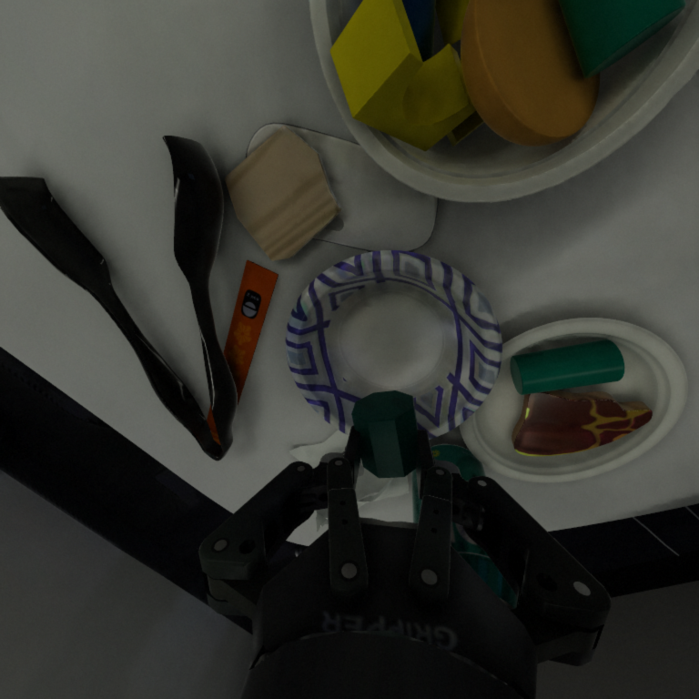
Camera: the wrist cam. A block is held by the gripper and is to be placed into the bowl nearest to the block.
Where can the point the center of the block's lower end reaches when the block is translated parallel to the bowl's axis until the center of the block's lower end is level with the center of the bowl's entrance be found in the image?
(389, 404)

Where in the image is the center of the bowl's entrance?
(386, 365)

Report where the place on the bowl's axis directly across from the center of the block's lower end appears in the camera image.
(385, 375)

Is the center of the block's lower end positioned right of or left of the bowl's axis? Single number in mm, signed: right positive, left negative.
4.6

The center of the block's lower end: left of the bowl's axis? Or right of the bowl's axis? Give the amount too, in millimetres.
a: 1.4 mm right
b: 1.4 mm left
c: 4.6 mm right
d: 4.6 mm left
c

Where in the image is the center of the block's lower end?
(389, 416)

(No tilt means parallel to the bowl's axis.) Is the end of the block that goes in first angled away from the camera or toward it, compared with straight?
away

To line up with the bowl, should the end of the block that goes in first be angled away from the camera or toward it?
toward

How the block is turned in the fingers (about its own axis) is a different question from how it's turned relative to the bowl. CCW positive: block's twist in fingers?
+11.3°

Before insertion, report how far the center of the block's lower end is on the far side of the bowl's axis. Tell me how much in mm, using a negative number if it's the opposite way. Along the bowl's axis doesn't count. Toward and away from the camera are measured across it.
33.2

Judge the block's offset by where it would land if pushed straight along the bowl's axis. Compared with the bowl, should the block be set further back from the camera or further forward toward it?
Further forward

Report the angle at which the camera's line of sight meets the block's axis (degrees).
30.5

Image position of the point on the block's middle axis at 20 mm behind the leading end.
(387, 432)

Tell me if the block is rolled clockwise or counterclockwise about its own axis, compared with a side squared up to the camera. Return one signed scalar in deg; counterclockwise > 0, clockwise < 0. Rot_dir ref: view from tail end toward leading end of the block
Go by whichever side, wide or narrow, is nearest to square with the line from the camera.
13.2
